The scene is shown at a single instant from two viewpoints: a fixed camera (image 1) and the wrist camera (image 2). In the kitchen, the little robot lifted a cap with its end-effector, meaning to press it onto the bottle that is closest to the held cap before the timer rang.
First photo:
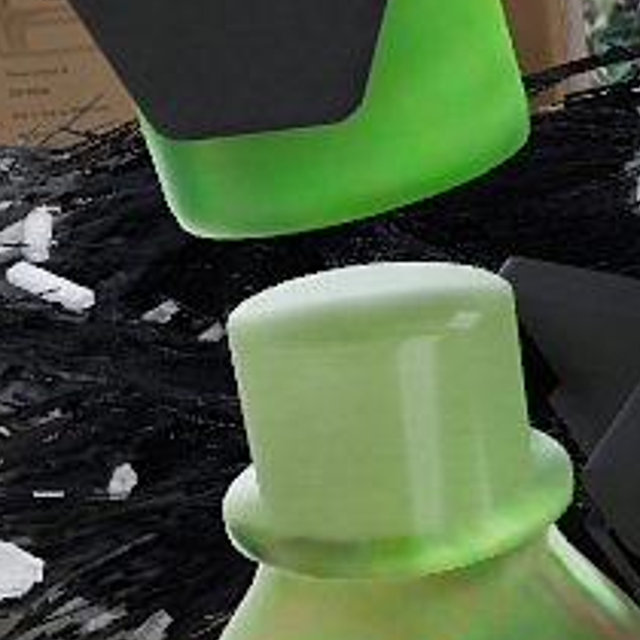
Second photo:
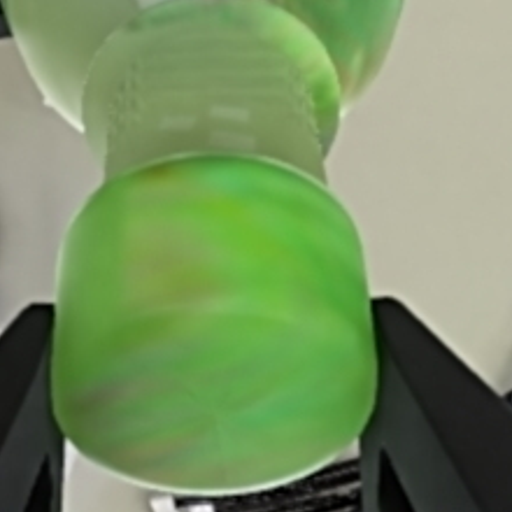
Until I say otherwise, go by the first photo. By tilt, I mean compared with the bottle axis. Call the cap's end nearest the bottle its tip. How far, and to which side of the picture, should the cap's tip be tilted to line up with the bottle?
8° to the left
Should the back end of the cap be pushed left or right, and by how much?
Right, 8°
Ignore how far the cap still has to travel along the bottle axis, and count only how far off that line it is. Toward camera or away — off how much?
0.6 mm away from the camera.
